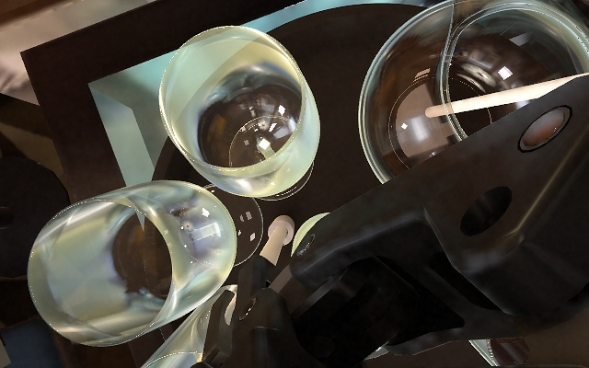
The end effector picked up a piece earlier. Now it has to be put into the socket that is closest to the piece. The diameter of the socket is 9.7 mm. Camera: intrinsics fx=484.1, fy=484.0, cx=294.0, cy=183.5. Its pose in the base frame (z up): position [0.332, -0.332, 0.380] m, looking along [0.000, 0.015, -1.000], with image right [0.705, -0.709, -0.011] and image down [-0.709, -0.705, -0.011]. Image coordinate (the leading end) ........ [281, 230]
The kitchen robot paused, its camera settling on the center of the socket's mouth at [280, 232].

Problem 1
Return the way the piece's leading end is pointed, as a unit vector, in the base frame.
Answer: [0.02, 0.01, -1.00]
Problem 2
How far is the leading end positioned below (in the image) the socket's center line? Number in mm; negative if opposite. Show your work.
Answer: Leading end at [281, 230], socket at [280, 232]
Gap along the axis ≈ 3.8 mm
Pushed straight in, it lands at [281, 230]
Its miss has a component of 2.4 px up in the image
Scale that way ≈ 1.51 px/mm
Offset = 2.4 / 1.51 = 1.6 mm
Answer: -1.6
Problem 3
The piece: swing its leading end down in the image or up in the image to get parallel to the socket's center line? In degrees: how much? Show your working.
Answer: Leading end at [281, 230]
50 mm back along its center line: [276, 240]
If it were straight, that would be at [277, 238]
The difference has a component of 1.5 px down in the image
At about 1.82 px/mm, that's 1.5 / 1.82 = 0.8 mm
Its tail end leans asin(0.8 / 50) = 1° that way, so its leading end points up in the image
Answer: Down, 1°
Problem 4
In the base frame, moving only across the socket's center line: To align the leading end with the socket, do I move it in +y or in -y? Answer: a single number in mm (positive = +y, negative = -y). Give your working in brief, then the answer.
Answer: Move right ≈ -0.3 mm, along [0.71, -0.71, 0.00]
Move down in the image ≈ 1.6 mm, along [-0.71, -0.71, 0.00]
y: -0.3 × -0.71 + 1.6 × -0.71 = -0.9 mm
Answer: -0.9
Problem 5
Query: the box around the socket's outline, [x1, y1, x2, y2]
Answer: [273, 225, 287, 240]
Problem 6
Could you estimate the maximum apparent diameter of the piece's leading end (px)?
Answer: 12 px
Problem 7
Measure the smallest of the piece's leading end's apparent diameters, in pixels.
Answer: 12 px
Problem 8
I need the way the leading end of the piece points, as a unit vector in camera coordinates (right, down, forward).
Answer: [0.02, -0.01, 1.00]
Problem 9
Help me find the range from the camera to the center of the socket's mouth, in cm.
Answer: 32.2 cm
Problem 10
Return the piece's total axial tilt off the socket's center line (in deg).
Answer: 1°
